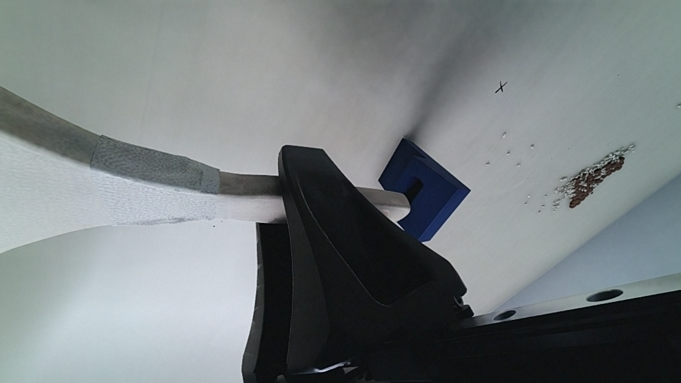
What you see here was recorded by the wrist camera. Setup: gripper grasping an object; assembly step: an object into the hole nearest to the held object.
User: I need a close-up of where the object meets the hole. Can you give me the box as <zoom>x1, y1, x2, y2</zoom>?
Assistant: <zoom>330, 130, 470, 270</zoom>
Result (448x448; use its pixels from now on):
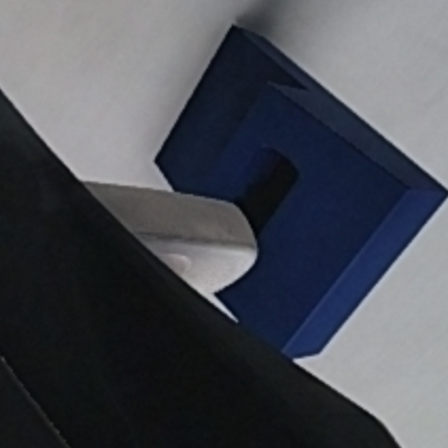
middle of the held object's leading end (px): (228, 259)
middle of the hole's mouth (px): (248, 205)
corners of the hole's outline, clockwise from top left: (263, 139), (302, 171), (234, 269), (201, 235)
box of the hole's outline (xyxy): [201, 139, 302, 269]
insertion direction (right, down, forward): [0.78, 0.03, 0.63]
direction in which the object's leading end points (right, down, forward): [0.81, 0.11, 0.58]
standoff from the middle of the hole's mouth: 12.7 mm
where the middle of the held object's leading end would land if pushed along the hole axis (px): (266, 257)
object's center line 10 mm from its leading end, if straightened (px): (194, 260)
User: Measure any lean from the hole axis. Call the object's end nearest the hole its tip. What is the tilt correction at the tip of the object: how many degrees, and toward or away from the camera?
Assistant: 3° away from the camera
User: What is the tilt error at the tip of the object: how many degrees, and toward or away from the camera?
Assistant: 3° toward the camera
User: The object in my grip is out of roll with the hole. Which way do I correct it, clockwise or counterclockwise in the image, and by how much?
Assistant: Counterclockwise, by 20°.
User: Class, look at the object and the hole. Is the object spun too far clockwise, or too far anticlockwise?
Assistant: clockwise
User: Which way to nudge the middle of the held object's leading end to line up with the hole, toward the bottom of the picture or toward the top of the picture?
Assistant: up
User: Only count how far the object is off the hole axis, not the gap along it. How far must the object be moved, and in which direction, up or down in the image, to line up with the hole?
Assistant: 10.6 mm up
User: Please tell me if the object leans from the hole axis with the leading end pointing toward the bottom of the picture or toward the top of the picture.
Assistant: down
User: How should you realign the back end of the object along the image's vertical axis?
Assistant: Tilt it down
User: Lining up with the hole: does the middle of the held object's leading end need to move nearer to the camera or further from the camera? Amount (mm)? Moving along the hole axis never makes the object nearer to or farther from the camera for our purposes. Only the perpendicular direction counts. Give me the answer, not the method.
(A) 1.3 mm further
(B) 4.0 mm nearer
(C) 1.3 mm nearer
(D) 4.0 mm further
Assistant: D
